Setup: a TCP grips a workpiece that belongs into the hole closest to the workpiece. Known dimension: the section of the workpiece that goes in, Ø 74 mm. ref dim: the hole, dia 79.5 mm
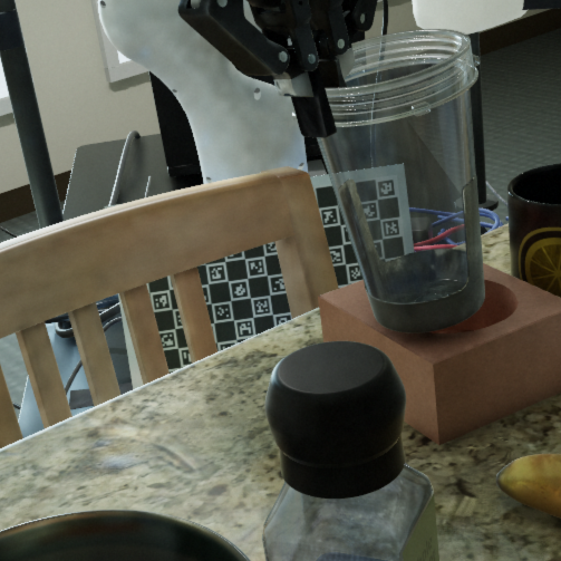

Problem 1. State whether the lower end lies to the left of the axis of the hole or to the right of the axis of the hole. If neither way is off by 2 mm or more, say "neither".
left

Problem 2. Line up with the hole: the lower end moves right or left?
right

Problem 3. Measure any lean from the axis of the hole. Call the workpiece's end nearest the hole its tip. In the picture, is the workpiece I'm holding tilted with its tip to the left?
No

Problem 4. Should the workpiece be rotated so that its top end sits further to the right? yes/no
yes

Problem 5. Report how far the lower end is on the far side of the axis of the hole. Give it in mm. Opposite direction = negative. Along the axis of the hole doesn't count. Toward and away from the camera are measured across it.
-14

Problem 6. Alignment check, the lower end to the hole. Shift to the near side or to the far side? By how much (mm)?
far side, 14 mm

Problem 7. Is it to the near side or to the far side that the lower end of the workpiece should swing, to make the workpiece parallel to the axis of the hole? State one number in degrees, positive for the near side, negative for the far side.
2

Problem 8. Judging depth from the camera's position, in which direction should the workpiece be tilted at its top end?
Away from the camera's position
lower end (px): (429, 307)
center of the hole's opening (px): (452, 304)
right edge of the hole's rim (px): (518, 299)
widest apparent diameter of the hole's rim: 129 px
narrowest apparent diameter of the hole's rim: 55 px
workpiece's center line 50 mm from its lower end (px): (415, 234)
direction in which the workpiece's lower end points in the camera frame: [0.24, 0.86, 0.45]
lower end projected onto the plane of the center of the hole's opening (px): (430, 316)
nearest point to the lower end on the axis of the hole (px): (451, 295)
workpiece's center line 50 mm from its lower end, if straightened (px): (423, 232)
